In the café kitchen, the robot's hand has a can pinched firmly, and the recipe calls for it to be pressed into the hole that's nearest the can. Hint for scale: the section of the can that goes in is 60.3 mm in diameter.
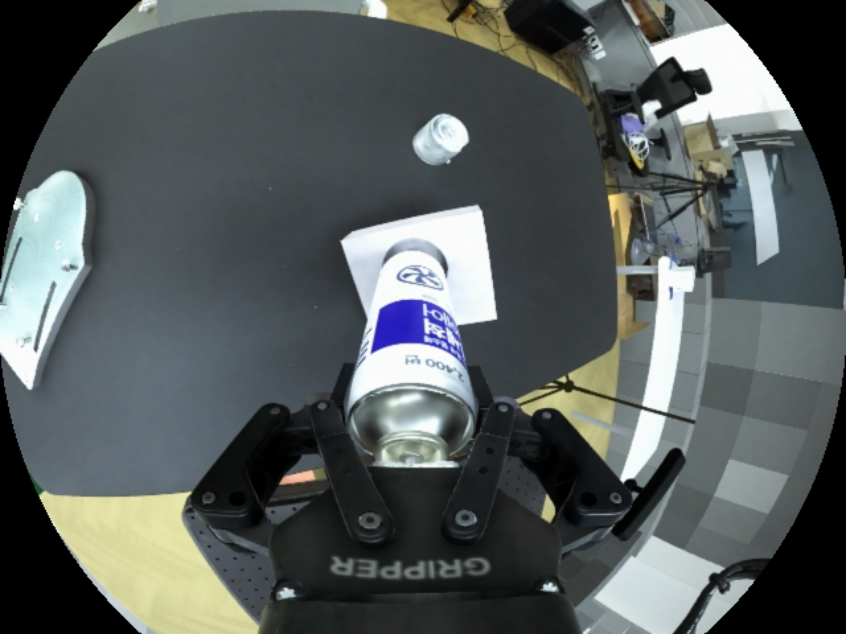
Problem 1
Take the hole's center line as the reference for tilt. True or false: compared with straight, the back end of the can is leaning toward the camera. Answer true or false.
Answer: true
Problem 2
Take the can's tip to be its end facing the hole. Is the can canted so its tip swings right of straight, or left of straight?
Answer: Left
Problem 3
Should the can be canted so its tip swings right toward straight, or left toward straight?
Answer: Right
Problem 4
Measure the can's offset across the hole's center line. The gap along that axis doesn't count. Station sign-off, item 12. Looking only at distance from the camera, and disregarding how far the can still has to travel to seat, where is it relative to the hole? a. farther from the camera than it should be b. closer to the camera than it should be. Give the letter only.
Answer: a
